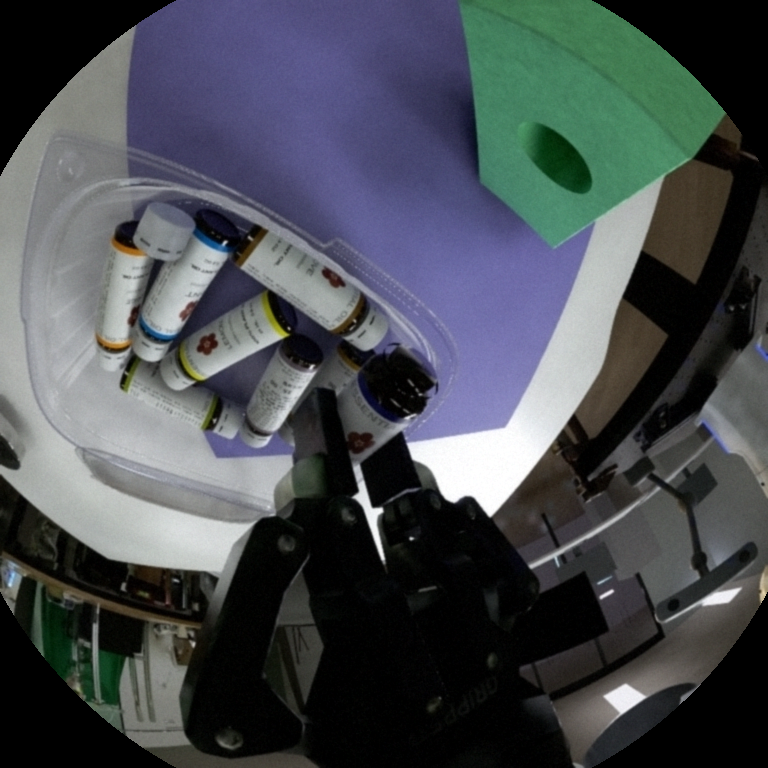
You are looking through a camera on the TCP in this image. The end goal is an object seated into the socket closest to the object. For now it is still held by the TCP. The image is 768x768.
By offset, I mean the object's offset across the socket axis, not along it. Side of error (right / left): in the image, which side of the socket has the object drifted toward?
Right
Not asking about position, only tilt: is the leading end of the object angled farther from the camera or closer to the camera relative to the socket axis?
Closer
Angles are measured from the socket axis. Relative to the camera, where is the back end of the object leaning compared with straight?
Away from the camera
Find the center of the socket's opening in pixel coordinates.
[554, 158]
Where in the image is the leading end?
[416, 364]
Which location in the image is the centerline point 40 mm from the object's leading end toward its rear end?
[348, 431]
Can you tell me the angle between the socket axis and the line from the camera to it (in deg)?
61.0 degrees
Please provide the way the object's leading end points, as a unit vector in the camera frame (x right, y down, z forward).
[0.57, -0.59, -0.57]
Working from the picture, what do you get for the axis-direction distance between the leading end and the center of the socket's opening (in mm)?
71.5 mm
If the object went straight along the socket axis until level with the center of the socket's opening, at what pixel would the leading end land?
[584, 197]
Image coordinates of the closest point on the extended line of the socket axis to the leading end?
[380, 336]
